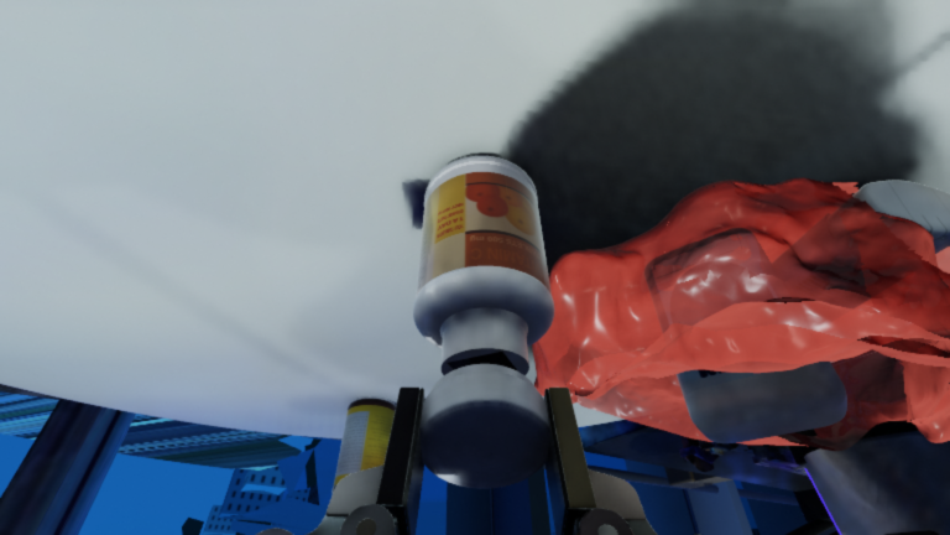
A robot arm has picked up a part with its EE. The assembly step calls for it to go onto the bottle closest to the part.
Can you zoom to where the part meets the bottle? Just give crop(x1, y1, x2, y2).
crop(360, 300, 580, 520)
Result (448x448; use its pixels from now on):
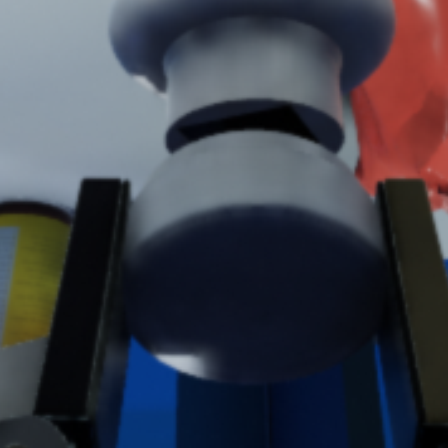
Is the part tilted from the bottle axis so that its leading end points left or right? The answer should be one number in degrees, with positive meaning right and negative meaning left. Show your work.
Leading end at [251, 216]
10 mm back along its center line: [253, 269]
If it were straight, that would be at [253, 281]
The difference has a component of 0.5 px right
At about 6.69 px/mm, that's 0.5 / 6.69 = 0.1 mm
Its back end leans asin(0.1 / 10) = 1° that way, so its leading end points left
So: -1
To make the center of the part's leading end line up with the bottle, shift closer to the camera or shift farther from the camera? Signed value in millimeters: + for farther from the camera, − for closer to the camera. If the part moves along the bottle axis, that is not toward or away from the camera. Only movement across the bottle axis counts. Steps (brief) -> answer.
Leading end at [251, 216], bottle at [254, 142]
Gap along the axis ≈ 16.3 mm
Pushed straight on, it lands at [249, 122]
Its miss has a component of 19.9 px closer to the camera
Scale that way ≈ 2.61 px/mm
Offset = 19.9 / 2.61 = 7.6 mm
So: +7.6
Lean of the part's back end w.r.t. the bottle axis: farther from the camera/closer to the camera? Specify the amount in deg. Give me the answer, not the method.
Closer, 21°
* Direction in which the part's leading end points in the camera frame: [-0.01, -0.50, 0.87]
